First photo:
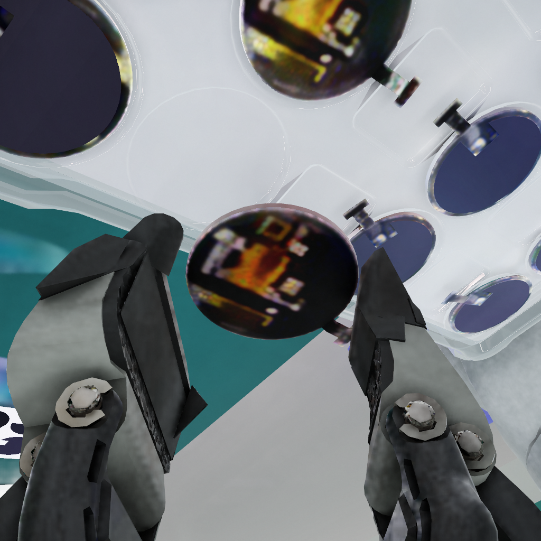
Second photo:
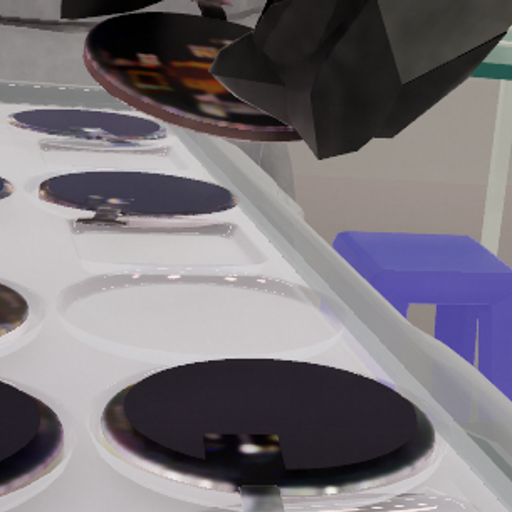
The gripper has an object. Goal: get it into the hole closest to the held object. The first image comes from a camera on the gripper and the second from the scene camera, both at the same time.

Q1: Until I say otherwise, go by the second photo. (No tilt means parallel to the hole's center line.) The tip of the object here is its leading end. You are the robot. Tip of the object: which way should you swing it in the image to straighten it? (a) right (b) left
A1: a
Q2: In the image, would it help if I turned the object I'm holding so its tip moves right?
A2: Yes
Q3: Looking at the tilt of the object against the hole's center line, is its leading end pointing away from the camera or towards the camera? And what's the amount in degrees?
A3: 15° away
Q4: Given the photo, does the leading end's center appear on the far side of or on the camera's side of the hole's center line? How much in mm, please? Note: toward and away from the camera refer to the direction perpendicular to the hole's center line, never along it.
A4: 13.8 mm to the far side
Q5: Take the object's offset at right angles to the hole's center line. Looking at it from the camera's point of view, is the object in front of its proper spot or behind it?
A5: behind
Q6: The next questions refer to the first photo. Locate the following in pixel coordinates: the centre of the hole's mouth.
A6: [211, 167]
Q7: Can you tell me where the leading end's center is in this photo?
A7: [272, 274]
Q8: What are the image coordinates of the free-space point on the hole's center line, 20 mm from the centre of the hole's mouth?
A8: [226, 209]
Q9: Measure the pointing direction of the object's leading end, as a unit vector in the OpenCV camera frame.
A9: [-0.01, -0.64, 0.77]
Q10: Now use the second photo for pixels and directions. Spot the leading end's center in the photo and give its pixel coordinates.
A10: [218, 82]
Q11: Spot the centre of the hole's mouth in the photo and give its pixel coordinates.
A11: [204, 306]
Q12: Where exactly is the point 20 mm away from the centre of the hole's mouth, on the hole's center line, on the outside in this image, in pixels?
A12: [210, 194]
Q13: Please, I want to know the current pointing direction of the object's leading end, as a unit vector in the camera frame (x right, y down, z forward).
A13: [-0.29, 0.80, 0.52]
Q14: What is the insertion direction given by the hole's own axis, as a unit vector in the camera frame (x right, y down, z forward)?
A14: [-0.12, 0.94, 0.32]
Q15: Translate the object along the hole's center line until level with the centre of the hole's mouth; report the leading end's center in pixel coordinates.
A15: [208, 284]
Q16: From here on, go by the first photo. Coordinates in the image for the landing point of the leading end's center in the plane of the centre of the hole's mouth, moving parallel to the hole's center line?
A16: [240, 192]
